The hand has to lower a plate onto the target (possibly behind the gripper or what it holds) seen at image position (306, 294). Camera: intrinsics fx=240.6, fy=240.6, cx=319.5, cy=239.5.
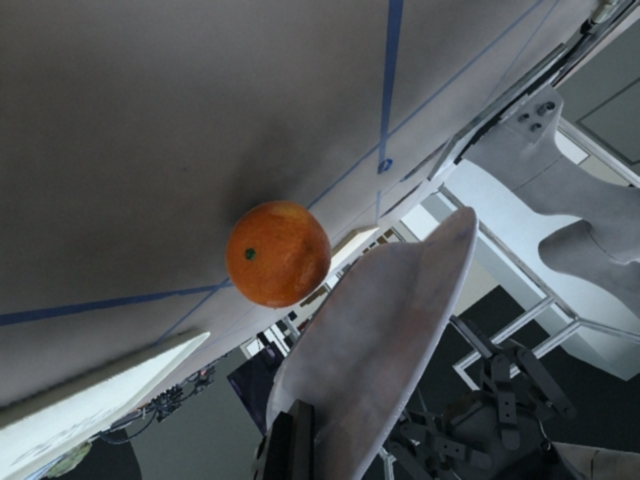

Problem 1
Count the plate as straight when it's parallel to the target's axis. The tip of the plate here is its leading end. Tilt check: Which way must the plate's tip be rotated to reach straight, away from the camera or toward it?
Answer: The tip must be rotated 6° toward the camera.
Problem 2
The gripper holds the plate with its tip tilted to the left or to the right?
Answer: The tip is tilted to the left.
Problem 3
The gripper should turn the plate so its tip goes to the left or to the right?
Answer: So the tip goes to the right.
